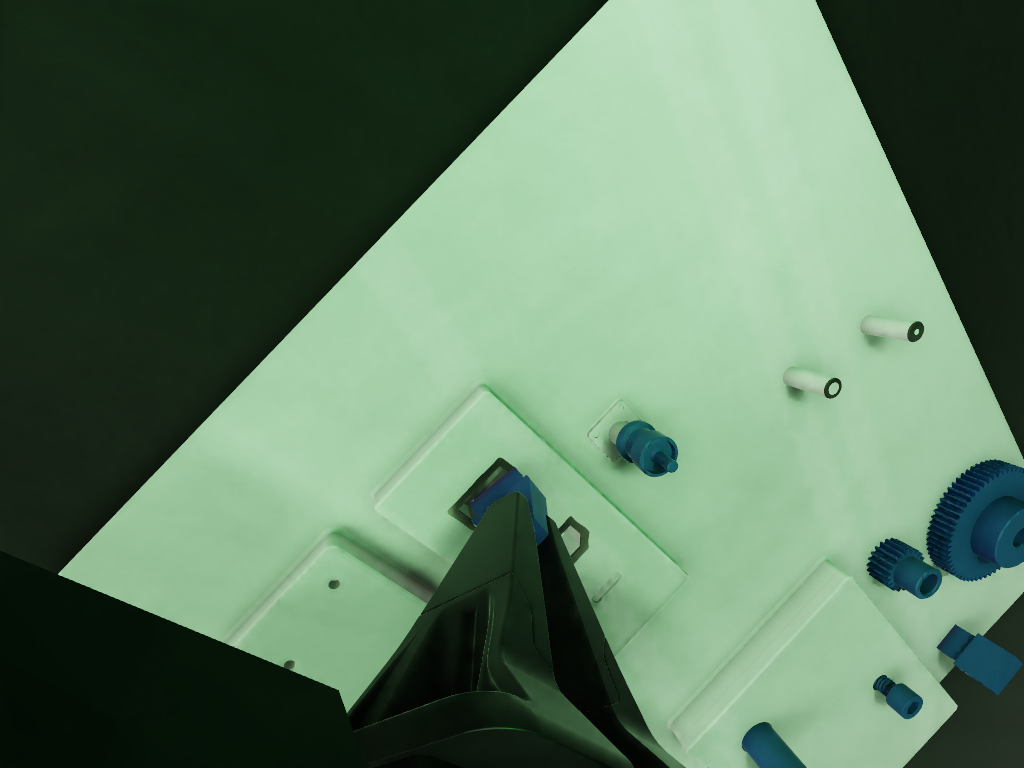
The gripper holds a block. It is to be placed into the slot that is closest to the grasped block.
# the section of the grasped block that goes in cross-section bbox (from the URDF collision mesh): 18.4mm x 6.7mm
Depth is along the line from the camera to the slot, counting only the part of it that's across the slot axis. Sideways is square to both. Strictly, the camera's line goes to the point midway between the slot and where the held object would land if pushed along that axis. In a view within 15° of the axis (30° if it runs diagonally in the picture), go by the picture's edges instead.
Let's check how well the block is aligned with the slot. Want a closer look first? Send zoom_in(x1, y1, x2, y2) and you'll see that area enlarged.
zoom_in(430, 400, 560, 530)
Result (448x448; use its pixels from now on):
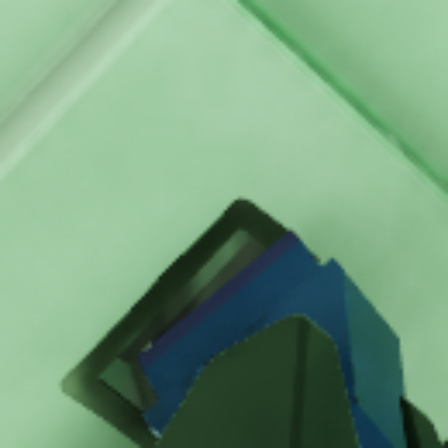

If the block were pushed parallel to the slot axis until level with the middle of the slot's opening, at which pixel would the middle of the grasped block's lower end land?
(228, 305)

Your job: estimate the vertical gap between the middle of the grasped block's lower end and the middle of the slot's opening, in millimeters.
1.8 mm

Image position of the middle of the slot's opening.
(195, 325)

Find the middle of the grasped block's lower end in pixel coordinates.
(234, 314)

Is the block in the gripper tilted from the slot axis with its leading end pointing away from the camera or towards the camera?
towards

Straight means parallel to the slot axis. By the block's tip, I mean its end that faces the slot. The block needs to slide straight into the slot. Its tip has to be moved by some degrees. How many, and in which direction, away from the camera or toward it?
3.7 degrees, away from the camera.

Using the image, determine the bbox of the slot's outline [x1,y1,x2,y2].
[95, 225, 295, 422]

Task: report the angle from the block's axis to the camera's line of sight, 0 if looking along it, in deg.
35.0°

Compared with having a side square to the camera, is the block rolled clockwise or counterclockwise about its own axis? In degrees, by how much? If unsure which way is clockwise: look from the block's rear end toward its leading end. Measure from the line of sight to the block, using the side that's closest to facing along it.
counterclockwise, 8.4°

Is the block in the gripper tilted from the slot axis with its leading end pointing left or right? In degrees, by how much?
left, 1.4°

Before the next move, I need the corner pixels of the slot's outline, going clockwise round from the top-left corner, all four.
(240, 225), (295, 271), (152, 422), (95, 379)

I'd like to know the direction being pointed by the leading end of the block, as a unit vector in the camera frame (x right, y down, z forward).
[-0.33, -0.30, 0.90]

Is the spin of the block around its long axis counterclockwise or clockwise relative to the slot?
clockwise

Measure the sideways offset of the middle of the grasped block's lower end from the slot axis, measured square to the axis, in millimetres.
3.5 mm
